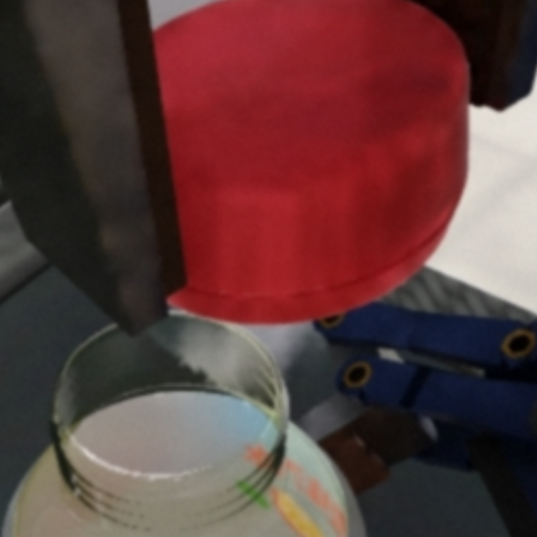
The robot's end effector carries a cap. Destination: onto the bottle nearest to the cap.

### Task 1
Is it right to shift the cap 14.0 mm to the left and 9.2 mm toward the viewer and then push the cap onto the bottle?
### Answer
No. Swing the cap's tail end 4° to the right, pivoting on its bottom. Then make that move, and slide it straight on.
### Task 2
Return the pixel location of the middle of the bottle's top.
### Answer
(165, 389)
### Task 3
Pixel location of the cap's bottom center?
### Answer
(278, 218)
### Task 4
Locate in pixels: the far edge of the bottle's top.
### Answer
(168, 309)
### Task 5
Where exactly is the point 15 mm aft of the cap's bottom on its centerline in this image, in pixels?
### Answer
(273, 97)
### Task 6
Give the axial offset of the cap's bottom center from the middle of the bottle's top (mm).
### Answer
18.5 mm
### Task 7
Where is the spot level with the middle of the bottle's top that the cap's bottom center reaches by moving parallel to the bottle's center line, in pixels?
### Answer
(272, 334)
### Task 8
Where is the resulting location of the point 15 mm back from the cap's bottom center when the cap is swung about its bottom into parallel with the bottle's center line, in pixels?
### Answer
(285, 96)
